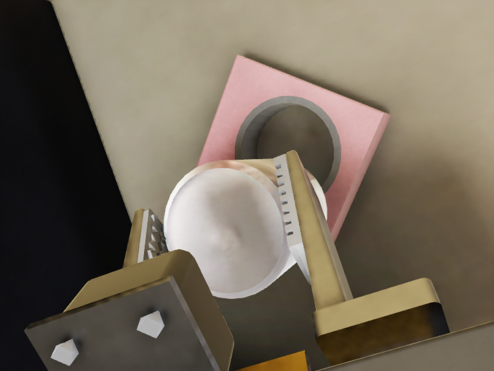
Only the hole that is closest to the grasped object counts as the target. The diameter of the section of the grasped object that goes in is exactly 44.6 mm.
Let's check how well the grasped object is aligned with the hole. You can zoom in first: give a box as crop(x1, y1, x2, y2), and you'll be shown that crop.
crop(130, 60, 420, 350)
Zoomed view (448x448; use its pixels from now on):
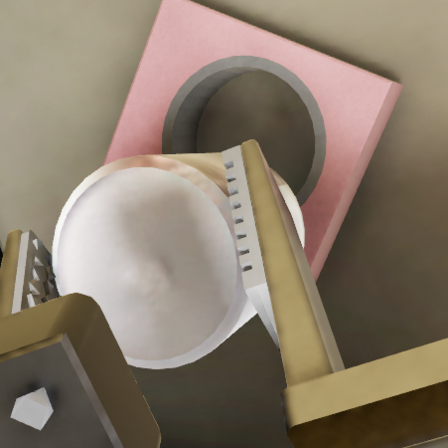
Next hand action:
Tilt the grasped object's tail end 5° away from the camera, pivoting on its leading end. Move the grasped object 25 mm up in the image. Then push it straight in.
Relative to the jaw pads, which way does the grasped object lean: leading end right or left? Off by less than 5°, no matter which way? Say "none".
Right
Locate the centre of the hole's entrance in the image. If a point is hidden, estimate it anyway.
(240, 143)
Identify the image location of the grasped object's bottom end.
(226, 232)
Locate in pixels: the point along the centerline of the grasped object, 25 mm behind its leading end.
(197, 243)
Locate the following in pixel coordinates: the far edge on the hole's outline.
(172, 158)
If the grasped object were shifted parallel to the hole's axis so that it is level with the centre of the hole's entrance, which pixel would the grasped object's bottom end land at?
(254, 223)
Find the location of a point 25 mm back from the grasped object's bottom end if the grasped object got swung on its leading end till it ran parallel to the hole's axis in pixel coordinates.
(190, 244)
